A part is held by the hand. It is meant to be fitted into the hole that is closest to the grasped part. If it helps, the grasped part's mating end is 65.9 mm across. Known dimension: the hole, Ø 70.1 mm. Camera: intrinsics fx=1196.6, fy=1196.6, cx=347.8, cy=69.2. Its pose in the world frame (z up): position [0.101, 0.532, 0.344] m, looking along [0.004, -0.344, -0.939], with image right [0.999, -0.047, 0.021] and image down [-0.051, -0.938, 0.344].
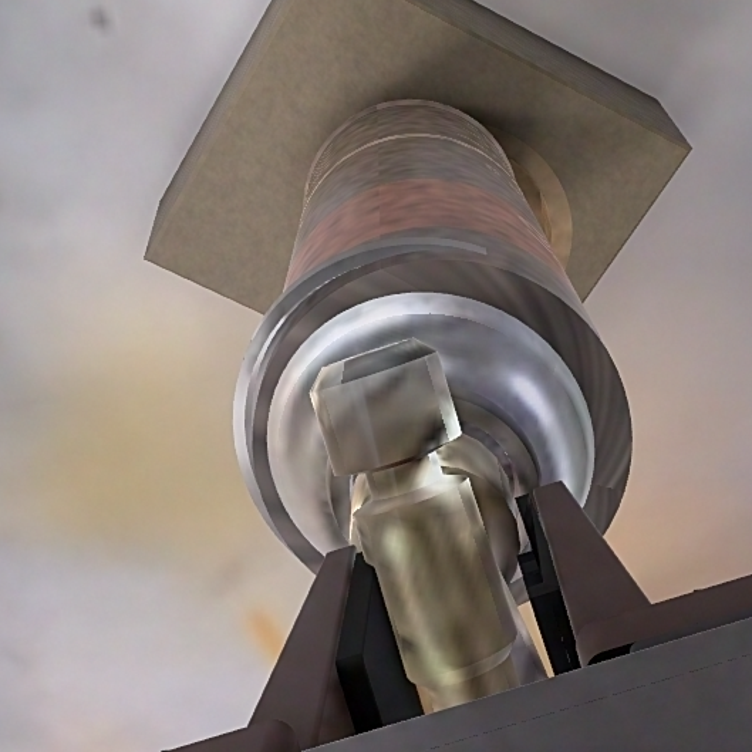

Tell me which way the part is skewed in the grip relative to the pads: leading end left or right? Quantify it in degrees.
1° right
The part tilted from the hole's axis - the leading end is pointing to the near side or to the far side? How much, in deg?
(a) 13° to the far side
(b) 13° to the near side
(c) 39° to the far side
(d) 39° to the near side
a
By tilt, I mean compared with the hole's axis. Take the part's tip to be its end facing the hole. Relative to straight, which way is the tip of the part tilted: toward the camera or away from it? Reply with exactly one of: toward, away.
away
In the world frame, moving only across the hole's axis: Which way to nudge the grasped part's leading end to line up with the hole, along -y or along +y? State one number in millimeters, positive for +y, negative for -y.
-17
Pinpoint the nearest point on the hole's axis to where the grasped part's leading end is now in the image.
(443, 250)
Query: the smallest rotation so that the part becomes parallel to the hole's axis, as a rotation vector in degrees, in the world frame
[13, 2, 0]
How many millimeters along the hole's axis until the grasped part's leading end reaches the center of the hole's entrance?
7 mm
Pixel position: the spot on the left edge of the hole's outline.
(333, 258)
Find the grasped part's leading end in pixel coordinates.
(410, 204)
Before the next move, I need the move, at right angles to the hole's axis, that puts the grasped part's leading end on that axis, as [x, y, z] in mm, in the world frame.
[10.0, -16.8, 0.0]
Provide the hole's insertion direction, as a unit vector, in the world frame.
[0.00, 0.00, -1.00]
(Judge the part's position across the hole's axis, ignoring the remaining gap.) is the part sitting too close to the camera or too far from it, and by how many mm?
too close to the camera, 18 mm
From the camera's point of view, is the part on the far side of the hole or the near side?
The near side
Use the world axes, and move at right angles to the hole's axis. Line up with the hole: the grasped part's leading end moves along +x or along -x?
+x
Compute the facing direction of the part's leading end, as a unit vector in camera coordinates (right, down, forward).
[0.02, -0.13, 0.99]
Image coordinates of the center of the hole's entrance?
(441, 240)
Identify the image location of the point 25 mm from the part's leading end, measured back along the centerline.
(413, 224)
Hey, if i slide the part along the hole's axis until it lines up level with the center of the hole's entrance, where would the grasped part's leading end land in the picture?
(408, 194)
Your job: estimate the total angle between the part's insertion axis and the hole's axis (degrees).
13
